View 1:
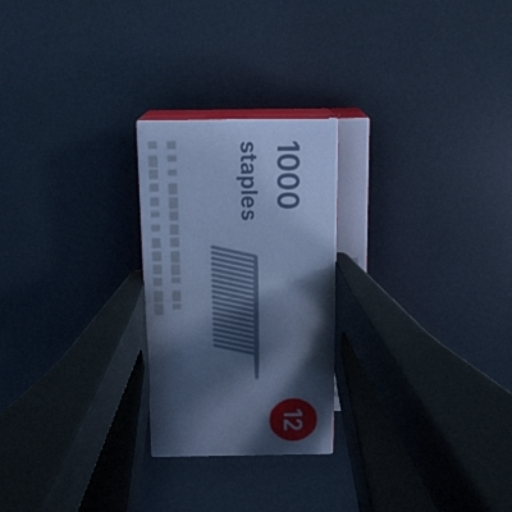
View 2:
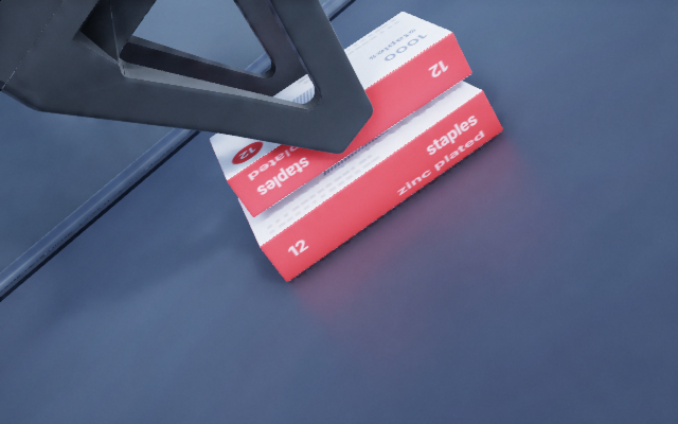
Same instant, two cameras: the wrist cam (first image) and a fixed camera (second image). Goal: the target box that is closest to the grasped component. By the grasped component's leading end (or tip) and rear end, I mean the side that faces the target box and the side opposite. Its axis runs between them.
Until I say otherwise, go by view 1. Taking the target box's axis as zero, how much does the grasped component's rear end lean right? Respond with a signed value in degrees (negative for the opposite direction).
1

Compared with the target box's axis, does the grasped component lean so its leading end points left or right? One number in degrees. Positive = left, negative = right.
1

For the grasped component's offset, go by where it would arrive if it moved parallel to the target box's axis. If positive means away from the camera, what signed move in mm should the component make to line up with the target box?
+2.5 mm

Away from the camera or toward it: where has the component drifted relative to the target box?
Toward it

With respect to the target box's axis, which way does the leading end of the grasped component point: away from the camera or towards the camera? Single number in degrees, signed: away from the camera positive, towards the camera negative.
1

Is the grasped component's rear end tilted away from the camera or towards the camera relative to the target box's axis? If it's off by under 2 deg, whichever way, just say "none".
none

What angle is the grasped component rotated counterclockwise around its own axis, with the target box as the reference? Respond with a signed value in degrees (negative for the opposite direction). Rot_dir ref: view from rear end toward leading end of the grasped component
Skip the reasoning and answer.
-1

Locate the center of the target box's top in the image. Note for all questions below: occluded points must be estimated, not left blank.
(282, 274)

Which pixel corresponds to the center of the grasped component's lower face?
(240, 268)

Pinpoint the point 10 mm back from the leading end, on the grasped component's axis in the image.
(240, 290)

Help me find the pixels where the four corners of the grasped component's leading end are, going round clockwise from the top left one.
(147, 110), (328, 108), (324, 412), (160, 414)

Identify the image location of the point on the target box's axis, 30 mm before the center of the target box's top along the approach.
(291, 354)

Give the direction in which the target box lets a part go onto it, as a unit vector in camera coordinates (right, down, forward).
[0.01, -0.19, 0.98]

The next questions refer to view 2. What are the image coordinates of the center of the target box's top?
(350, 147)

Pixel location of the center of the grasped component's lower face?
(344, 126)

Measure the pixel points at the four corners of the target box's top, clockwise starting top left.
(235, 197), (429, 63), (484, 89), (257, 246)

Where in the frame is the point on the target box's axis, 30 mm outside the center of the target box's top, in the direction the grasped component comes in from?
(290, 53)

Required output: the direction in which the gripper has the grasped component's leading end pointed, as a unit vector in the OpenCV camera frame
[0.48, 0.75, 0.46]

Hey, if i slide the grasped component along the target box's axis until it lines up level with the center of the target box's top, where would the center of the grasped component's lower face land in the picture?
(348, 133)

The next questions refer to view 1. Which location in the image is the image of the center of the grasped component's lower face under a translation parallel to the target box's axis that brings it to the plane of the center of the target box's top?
(240, 264)

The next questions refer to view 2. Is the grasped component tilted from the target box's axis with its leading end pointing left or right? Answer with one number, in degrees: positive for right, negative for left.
-1
